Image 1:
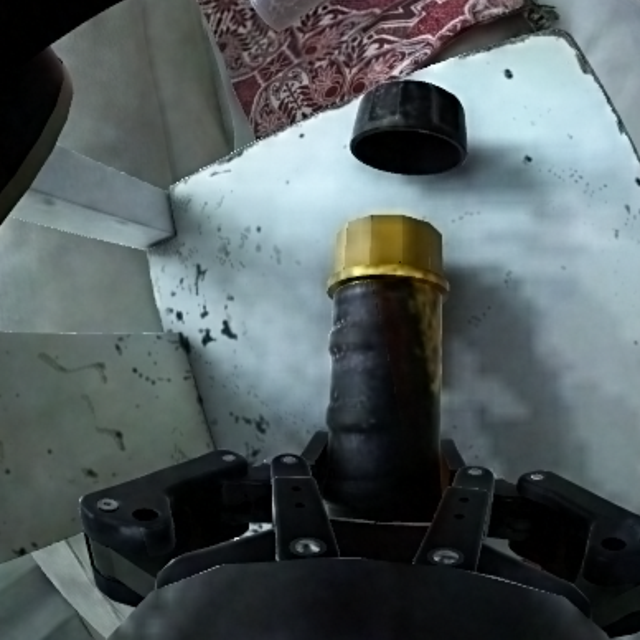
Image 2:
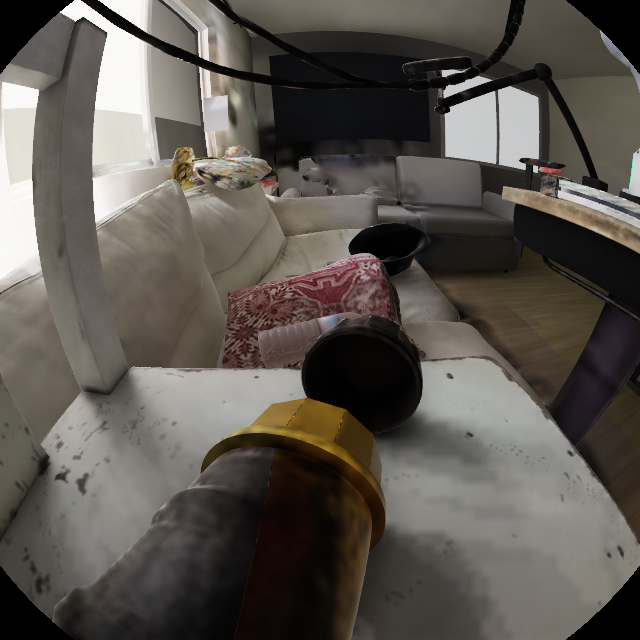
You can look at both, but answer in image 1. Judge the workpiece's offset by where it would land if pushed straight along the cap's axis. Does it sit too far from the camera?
Yes.

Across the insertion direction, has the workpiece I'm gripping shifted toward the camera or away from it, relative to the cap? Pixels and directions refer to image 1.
It has shifted away from the camera.

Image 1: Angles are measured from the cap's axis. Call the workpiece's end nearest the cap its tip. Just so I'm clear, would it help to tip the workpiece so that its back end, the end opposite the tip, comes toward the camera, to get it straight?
No

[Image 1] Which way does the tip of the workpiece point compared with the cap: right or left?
Left

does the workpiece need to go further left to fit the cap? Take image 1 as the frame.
no

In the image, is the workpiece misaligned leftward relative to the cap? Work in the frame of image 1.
Yes

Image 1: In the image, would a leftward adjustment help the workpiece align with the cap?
No
